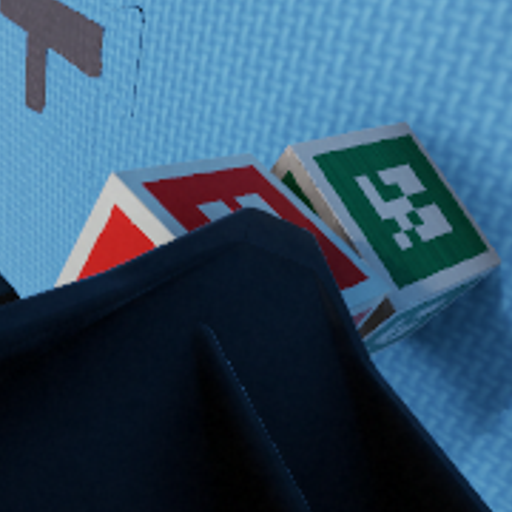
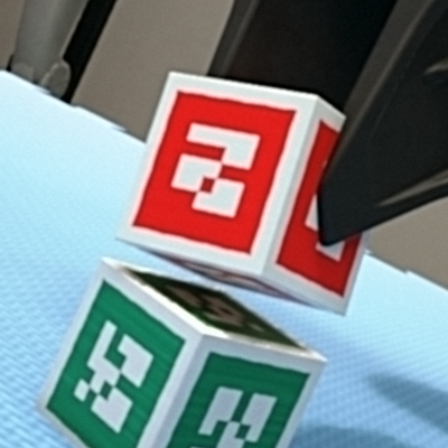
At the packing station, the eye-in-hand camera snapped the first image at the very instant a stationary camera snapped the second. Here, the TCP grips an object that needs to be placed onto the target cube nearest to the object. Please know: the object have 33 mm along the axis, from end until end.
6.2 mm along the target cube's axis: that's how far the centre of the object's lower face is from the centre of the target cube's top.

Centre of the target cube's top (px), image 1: [292, 276]
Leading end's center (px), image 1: [268, 289]
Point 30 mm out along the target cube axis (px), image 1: [150, 328]
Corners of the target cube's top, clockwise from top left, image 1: [288, 143], [397, 311], [295, 394], [208, 248]
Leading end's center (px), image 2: [231, 279]
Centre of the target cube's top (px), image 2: [215, 308]
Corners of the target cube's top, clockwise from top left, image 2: [100, 255], [224, 288], [329, 361], [204, 332]
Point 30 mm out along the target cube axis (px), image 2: [282, 161]
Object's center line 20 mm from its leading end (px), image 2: [264, 177]
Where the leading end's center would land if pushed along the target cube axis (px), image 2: [217, 309]
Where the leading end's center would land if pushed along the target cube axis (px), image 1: [294, 279]

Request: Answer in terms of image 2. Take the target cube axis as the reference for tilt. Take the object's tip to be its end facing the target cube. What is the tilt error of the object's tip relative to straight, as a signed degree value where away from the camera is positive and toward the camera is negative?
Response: -14°

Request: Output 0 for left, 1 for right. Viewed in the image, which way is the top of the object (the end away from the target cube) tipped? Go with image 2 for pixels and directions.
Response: 0

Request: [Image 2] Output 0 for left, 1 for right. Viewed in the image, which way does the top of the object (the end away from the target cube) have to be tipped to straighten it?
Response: 1

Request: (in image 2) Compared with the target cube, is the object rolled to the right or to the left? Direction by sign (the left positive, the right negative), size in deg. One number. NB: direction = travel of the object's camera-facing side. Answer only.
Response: -11
